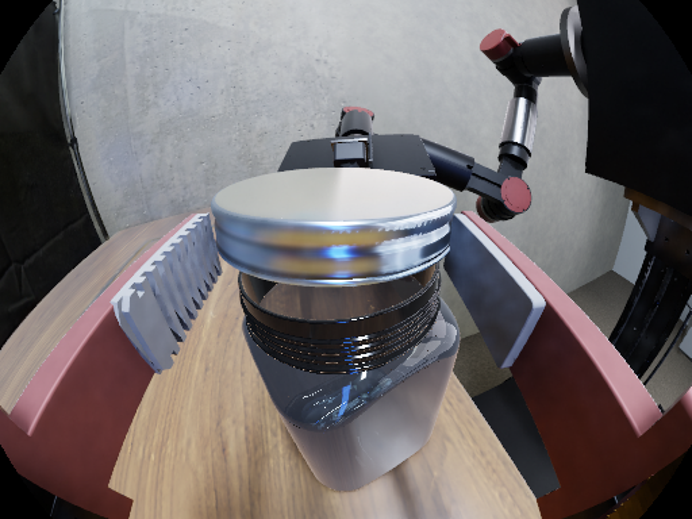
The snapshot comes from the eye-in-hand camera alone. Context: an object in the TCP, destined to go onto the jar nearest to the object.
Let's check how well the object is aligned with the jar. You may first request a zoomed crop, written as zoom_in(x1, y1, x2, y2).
zoom_in(50, 50, 470, 470)
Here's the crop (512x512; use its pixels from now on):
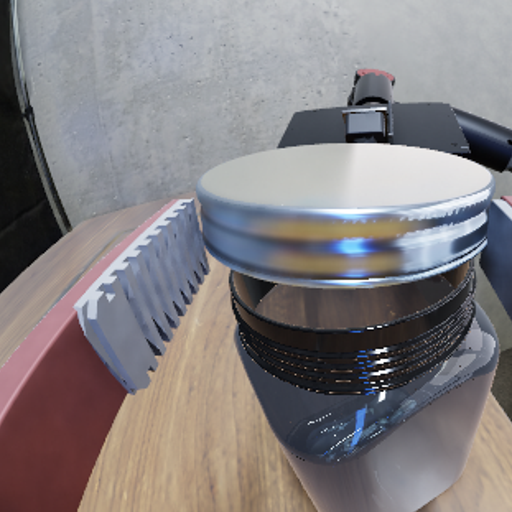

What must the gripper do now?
Swing the object's rear end 5° to the left, pivoting on its leading end. Then push it straight on.
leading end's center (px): (346, 214)
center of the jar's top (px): (349, 250)
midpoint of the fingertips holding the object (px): (342, 232)
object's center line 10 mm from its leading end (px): (346, 181)
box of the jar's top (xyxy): [228, 208, 474, 331]
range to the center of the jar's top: 10.2 cm
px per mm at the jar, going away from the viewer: 1.4
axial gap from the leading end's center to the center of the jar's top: 0.0118 m
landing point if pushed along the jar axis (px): (350, 250)
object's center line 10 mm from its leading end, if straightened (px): (343, 182)
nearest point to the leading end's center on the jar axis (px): (345, 214)
